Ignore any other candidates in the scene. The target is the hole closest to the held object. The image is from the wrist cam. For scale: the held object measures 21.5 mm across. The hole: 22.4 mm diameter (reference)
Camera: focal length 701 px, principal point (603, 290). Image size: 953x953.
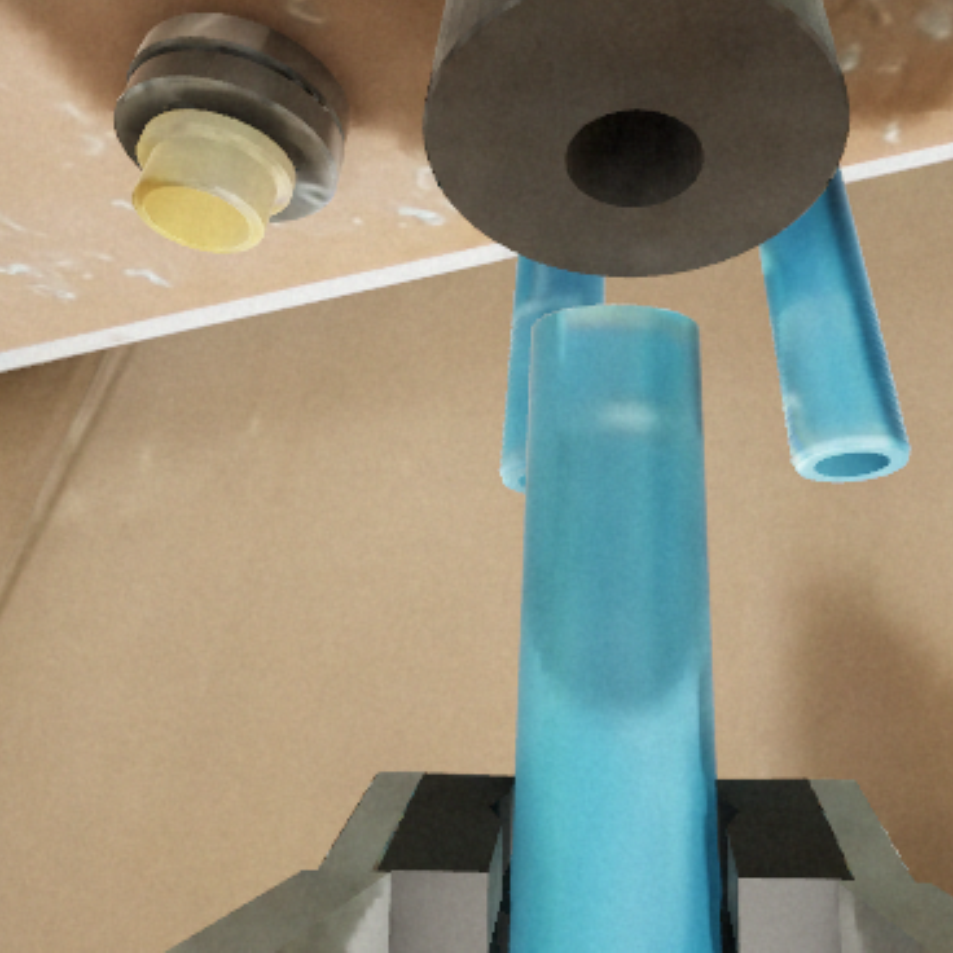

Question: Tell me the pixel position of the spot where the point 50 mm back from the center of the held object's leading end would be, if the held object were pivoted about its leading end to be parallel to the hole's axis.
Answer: (620, 809)
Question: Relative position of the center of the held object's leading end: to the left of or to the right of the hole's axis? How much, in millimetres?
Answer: Left, 3.2 mm
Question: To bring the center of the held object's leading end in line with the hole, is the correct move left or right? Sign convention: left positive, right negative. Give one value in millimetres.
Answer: -3.2
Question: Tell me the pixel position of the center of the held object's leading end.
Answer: (615, 327)
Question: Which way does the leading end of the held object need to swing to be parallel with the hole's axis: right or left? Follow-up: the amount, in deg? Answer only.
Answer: Left, 0.9°
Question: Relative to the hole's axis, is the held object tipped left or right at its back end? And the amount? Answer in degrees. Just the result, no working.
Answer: Left, 0.9°
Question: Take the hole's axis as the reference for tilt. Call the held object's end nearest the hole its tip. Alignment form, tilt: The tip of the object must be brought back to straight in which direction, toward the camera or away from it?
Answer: The tip must be brought back 15.5° away from the camera.
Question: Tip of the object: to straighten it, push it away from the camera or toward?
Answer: Away
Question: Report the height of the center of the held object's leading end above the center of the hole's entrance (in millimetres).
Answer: 34.3 mm
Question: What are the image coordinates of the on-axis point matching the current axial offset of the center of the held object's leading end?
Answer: (640, 348)
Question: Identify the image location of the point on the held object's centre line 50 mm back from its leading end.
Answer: (615, 779)
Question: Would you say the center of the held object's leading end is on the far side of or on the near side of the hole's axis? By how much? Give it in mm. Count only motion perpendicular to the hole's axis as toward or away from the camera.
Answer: Near side, 5.8 mm
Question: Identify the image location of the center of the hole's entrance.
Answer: (634, 162)
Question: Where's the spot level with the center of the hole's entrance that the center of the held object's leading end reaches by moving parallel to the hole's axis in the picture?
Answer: (613, 137)
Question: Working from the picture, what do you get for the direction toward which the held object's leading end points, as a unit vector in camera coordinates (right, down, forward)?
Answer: [0.01, -0.95, 0.31]
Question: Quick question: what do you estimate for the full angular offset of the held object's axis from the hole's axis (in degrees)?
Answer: 15.5°
